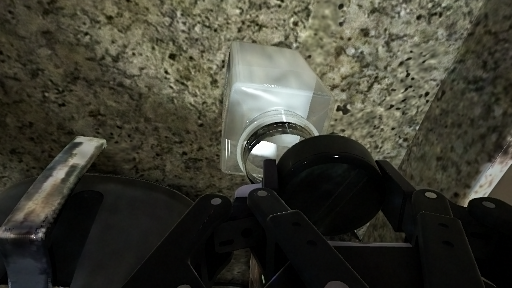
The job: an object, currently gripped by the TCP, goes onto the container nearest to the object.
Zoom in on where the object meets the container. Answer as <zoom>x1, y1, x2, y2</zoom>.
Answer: <zoom>210, 10, 470, 270</zoom>
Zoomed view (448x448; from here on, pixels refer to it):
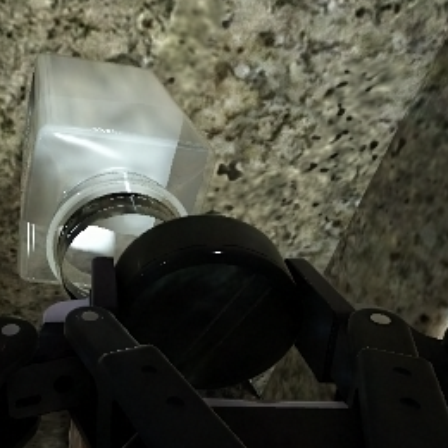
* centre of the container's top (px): (126, 270)
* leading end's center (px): (195, 286)
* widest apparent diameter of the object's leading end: 175 px
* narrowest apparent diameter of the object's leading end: 133 px
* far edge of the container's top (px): (145, 319)
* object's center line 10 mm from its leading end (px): (201, 307)
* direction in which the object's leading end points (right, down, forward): [0.04, -0.54, 0.84]
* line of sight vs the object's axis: 40°
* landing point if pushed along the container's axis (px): (181, 254)
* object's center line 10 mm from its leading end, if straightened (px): (204, 306)
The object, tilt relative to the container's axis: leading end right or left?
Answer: right
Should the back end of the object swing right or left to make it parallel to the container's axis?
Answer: right
